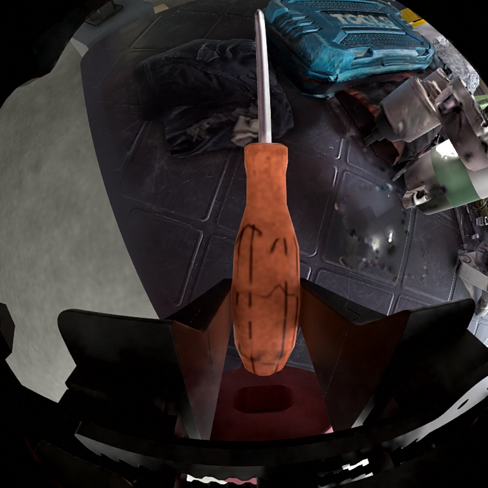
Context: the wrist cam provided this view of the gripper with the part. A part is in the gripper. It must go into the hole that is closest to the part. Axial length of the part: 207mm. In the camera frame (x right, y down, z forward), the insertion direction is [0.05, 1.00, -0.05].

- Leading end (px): (263, 370)
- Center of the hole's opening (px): (263, 398)
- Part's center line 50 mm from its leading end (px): (266, 278)
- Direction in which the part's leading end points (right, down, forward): [0.01, 1.00, 0.10]

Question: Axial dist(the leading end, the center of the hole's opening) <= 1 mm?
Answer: No
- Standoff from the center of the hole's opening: 13 mm
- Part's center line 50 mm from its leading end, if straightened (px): (259, 276)
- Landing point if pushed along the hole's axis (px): (264, 389)

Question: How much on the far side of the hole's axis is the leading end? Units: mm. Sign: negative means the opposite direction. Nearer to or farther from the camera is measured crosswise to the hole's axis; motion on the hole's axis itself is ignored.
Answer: +8

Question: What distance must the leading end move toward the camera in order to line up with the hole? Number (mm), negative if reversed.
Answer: +8

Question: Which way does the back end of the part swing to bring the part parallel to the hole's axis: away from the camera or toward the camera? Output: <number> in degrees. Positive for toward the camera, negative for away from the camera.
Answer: -8

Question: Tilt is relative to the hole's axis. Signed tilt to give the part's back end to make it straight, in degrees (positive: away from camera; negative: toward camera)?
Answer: +8°

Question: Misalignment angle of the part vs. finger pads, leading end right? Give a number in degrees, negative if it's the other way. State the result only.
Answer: 0

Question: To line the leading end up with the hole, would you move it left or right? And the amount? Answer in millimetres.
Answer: Left, 1 mm

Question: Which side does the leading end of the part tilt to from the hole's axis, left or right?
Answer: Left

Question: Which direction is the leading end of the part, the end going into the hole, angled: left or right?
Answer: left
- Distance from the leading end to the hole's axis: 9 mm
